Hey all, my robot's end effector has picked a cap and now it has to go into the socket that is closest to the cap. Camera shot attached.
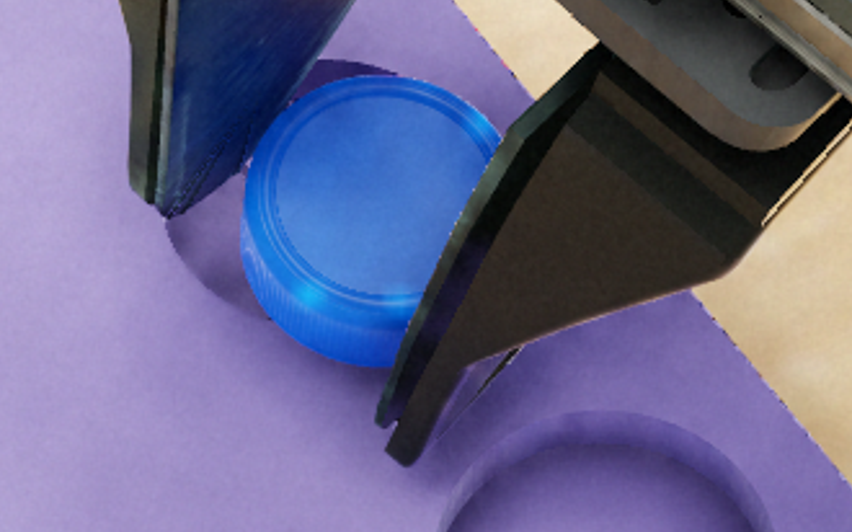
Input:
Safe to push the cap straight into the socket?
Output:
Not yet. Tilt the cap's upper end 4 degrees left and 9 degrees away from the camera, pivoting on its leading end. Move the cap 5.9 mm left and 9.3 mm away from the camera. Then guide it straight in.
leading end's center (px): (378, 240)
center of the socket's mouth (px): (323, 189)
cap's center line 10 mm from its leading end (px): (384, 201)
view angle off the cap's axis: 24 degrees
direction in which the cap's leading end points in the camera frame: [-0.13, 0.37, 0.92]
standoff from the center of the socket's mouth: 3.4 mm
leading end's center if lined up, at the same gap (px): (322, 172)
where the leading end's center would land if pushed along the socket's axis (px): (379, 256)
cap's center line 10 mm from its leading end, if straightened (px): (377, 188)
